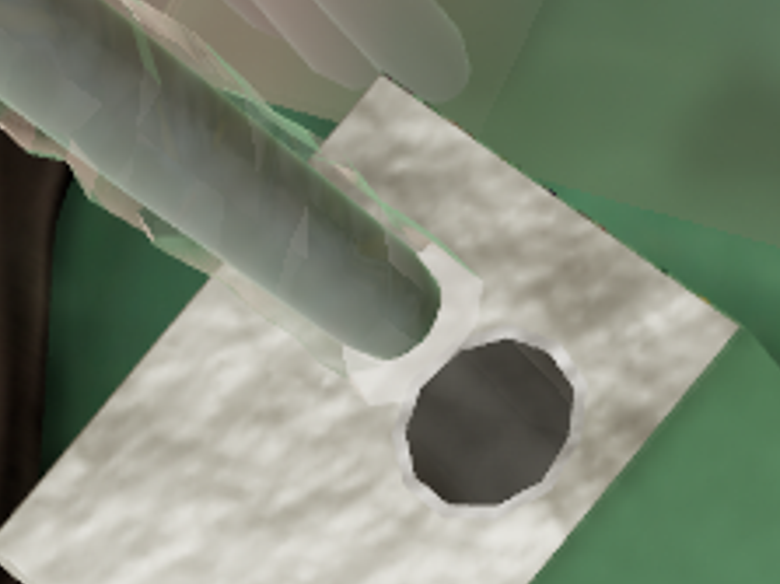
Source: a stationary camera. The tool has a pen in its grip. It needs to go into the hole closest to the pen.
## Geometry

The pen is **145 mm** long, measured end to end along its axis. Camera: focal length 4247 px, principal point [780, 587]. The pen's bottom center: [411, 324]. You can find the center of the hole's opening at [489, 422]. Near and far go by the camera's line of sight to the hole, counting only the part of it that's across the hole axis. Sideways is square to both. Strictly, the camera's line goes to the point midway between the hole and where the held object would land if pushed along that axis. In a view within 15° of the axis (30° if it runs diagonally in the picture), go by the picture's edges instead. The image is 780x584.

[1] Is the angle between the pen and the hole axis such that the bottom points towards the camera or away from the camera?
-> towards

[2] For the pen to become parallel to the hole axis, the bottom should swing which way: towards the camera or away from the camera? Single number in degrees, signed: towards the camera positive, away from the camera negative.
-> -16

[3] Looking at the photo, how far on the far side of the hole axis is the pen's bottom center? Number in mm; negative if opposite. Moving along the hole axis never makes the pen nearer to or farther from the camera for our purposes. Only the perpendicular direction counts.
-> -2.7

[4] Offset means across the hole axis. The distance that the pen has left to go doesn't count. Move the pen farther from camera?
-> Yes

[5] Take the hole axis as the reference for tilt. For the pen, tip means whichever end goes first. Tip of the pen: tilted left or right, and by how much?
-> Right by 6°

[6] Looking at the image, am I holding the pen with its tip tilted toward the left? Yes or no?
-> No
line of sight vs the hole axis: 34 degrees
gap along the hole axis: 24.2 mm
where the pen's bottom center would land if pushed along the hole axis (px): [515, 430]
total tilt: 17 degrees
